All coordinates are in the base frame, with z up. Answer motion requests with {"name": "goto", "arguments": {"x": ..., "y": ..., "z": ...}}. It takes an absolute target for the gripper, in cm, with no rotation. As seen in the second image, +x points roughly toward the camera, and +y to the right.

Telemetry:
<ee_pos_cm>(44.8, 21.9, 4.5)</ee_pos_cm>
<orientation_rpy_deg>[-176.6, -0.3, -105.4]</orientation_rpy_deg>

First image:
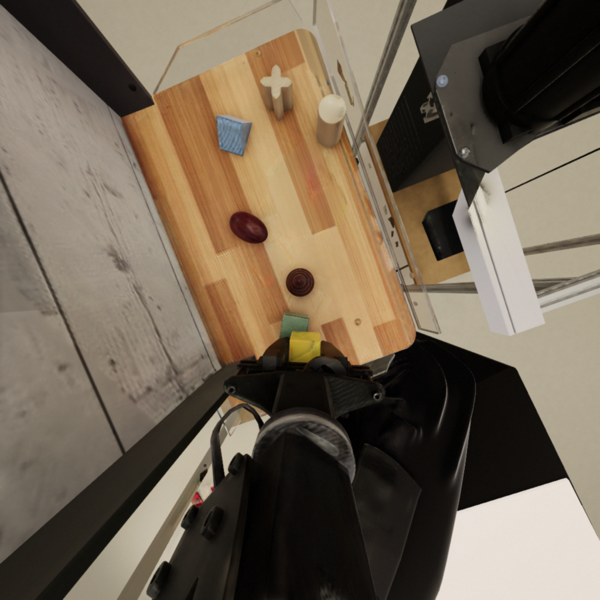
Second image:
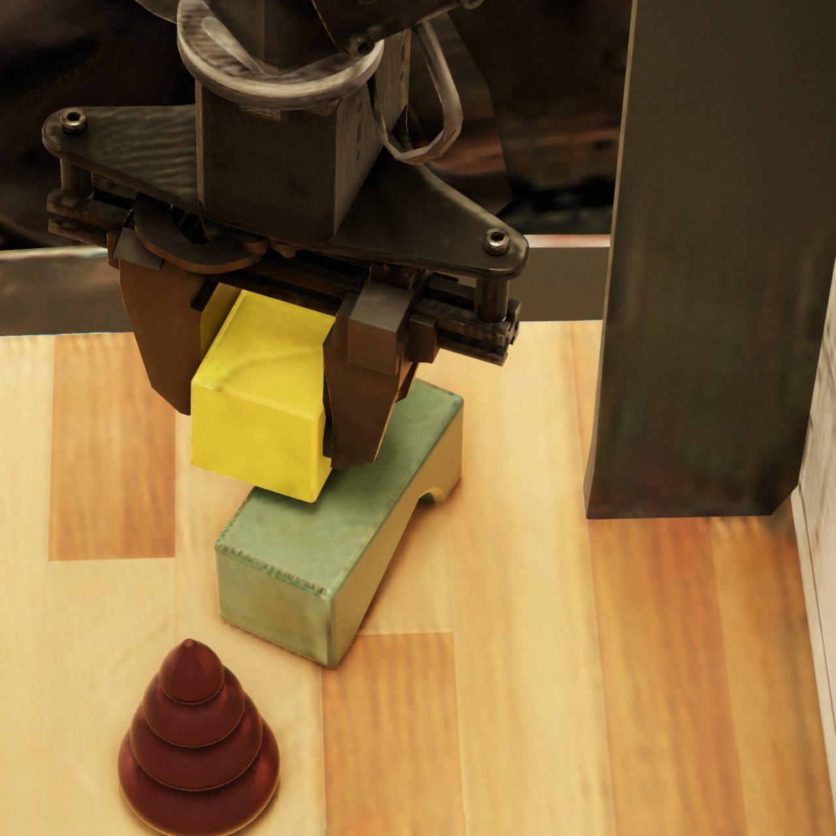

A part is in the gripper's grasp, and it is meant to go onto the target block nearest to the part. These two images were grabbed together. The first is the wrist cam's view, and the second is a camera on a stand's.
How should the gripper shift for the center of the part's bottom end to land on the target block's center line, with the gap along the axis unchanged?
{"name": "goto", "arguments": {"x": 45.1, "y": 23.3, "z": 4.5}}
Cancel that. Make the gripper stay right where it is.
{"name": "goto", "arguments": {"x": 44.8, "y": 21.9, "z": 4.5}}
